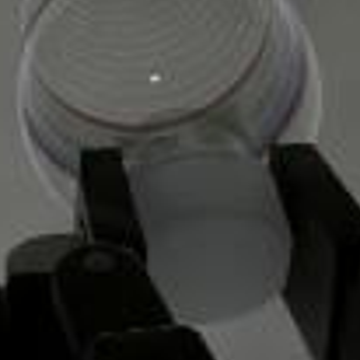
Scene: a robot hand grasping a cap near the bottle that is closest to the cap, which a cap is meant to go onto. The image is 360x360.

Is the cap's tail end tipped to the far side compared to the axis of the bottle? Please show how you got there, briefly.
Leading end at (192, 208)
10 mm back along its center line: (202, 250)
If it were straight, that would be at (200, 242)
The difference has a component of 8.5 px to the far side
At about 5.08 px/mm, that's 8.5 / 5.08 = 1.7 mm
Its tail end leans asin(1.7 / 10) = 10° that way, so its leading end points to the near side
So: Yes

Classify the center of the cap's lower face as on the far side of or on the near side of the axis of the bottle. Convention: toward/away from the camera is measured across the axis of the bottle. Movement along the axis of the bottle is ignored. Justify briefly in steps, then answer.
Leading end at (192, 208), bottle at (185, 182)
Gap along the axis ≈ 16.3 mm
Pushed straight on, it lands at (180, 160)
Its miss has a component of 21.8 px to the near side
Scale that way ≈ 4.63 px/mm
Offset = 21.8 / 4.63 = 4.7 mm
So: Near side
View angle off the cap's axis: 43°
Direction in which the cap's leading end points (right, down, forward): [0.00, -0.64, 0.77]
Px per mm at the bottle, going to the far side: 4.6
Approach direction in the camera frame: [0.05, -0.51, 0.86]
